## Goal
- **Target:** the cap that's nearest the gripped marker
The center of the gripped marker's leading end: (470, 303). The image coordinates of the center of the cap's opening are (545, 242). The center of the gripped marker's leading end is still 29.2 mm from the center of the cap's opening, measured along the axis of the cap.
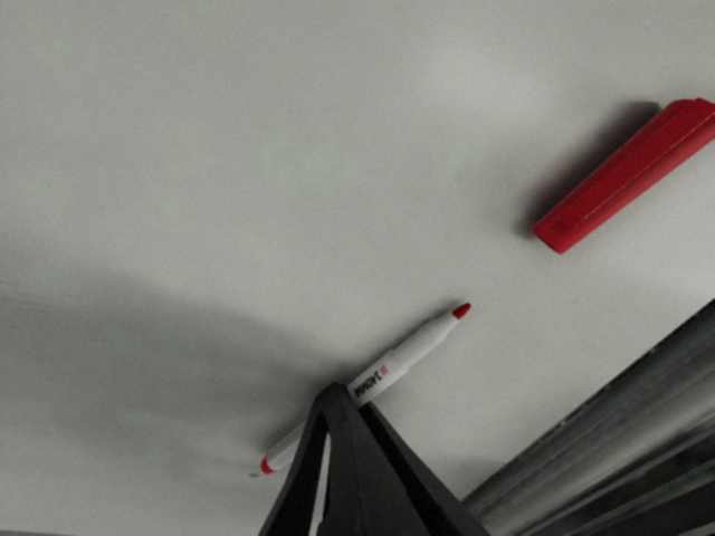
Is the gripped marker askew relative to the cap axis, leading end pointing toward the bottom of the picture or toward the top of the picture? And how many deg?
Down, 1 degree
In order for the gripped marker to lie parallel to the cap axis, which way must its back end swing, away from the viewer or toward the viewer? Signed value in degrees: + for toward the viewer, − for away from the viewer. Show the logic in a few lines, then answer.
Leading end at (470, 303)
50 mm back along its center line: (375, 379)
If it were straight, that would be at (379, 379)
The difference has a component of 4.6 px toward the viewer
At about 1.46 px/mm, that's 4.6 / 1.46 = 3.2 mm
Its back end leans asin(3.2 / 50) = 4° that way, so its leading end points away from the viewer
Answer: -4
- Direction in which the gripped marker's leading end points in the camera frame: [0.64, -0.68, -0.37]
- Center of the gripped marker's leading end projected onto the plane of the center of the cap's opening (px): (544, 242)
